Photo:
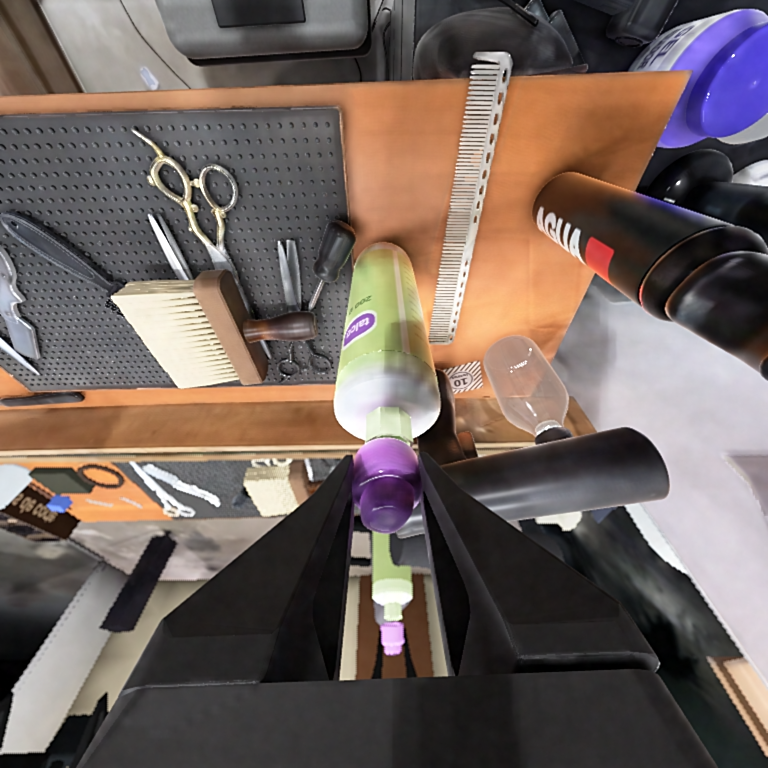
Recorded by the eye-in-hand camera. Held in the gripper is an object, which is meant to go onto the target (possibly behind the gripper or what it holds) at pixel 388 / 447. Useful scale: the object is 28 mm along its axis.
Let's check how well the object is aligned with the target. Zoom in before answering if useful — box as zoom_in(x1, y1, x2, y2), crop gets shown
zoom_in(330, 400, 510, 580)
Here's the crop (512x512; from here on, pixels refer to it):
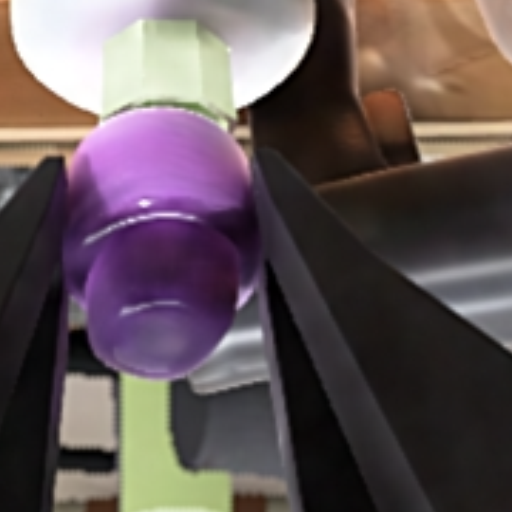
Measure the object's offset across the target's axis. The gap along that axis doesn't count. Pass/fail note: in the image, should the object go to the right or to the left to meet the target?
To the right
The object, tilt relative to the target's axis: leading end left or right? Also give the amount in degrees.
left, 1.4°
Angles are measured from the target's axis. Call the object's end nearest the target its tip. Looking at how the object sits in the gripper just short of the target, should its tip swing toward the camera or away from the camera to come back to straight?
Its tip should swing 17.0° toward the camera.
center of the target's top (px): (166, 136)
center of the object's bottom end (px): (158, 177)
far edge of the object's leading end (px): (160, 244)
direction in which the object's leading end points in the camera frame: [-0.03, -0.45, 0.89]
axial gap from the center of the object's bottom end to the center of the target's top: 6.2 mm
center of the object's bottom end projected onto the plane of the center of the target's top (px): (157, 142)
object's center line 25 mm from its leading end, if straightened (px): (161, 349)
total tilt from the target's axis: 17.1°
